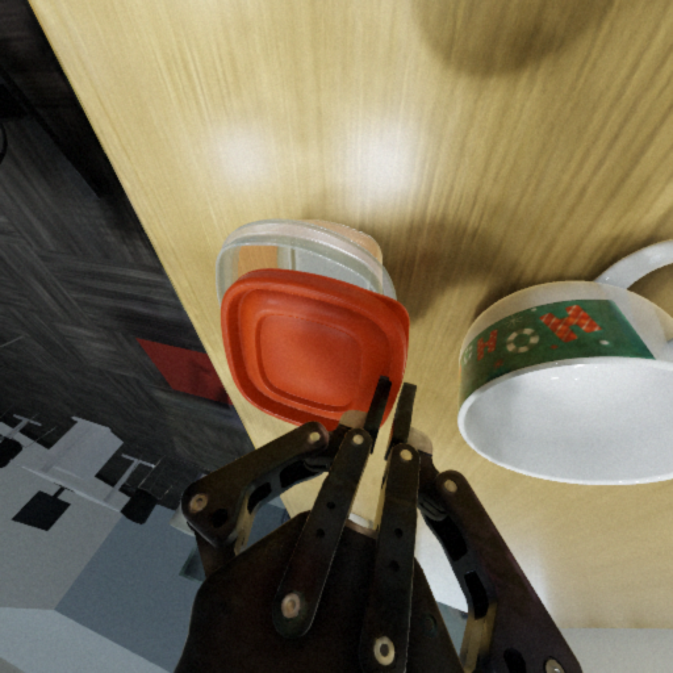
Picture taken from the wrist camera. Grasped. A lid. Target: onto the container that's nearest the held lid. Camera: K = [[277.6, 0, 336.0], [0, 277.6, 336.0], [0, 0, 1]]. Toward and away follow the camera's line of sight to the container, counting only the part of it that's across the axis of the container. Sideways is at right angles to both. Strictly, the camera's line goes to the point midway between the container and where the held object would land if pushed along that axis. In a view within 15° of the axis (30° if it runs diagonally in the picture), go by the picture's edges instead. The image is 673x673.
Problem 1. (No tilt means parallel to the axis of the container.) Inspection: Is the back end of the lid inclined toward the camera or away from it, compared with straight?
The back end is inclined 8° toward the camera.

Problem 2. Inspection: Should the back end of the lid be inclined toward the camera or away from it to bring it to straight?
The back end should be inclined 8° away from the camera.

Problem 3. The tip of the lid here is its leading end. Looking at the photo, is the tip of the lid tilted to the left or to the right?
To the right.

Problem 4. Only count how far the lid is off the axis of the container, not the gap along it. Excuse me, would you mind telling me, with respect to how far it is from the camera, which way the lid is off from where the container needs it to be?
Too far from the camera

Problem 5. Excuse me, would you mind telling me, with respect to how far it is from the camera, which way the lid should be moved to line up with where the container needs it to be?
Nearer the camera

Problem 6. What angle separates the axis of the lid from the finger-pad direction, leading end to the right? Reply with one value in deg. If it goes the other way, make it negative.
-2
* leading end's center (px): x=314, y=357
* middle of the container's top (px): x=296, y=327
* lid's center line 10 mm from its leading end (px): x=308, y=367
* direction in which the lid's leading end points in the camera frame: [0.30, -0.54, 0.79]
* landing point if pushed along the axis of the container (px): x=320, y=344
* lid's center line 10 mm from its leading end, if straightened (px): x=308, y=369
